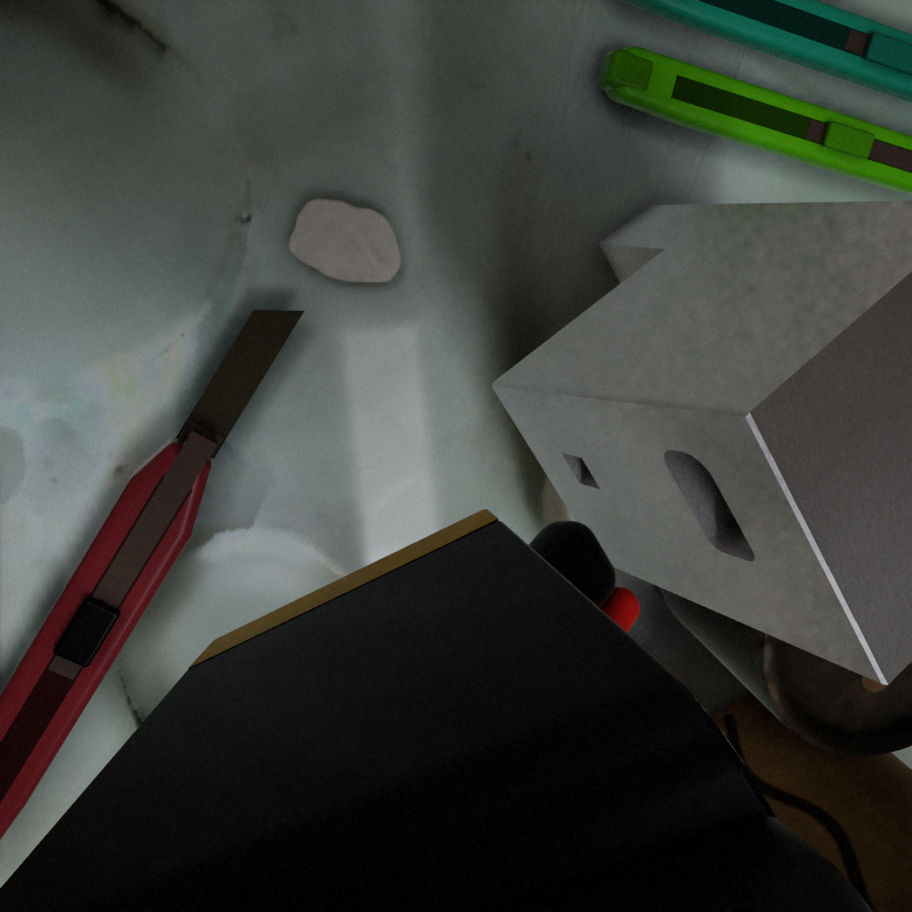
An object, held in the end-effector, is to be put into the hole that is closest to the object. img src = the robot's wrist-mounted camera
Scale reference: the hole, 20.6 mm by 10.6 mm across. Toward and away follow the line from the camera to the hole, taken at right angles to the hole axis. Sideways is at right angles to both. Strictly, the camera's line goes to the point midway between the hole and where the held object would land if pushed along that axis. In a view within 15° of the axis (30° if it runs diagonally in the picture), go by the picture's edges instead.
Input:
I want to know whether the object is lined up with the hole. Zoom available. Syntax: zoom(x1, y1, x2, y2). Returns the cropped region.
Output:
zoom(530, 380, 870, 720)
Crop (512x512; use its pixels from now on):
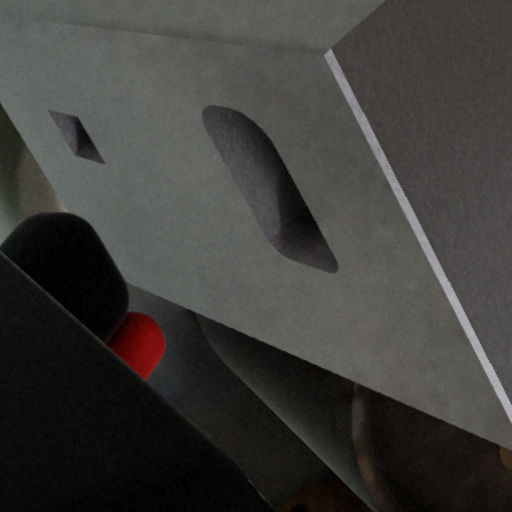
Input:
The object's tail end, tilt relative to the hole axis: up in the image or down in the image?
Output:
Down
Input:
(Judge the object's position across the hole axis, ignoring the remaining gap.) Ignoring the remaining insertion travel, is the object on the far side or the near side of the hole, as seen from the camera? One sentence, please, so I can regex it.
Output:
It is on the far side.
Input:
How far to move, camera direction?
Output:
6.5 mm toward the camera.
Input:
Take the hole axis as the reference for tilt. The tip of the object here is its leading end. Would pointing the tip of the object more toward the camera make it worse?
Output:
No
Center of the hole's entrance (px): (267, 188)
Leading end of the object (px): (103, 273)
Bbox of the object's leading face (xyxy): [41, 202, 171, 341]
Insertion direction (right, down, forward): [0.76, -0.60, 0.24]
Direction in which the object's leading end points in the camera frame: [0.60, -0.61, 0.52]
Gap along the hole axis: 16.6 mm
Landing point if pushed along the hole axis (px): (217, 173)
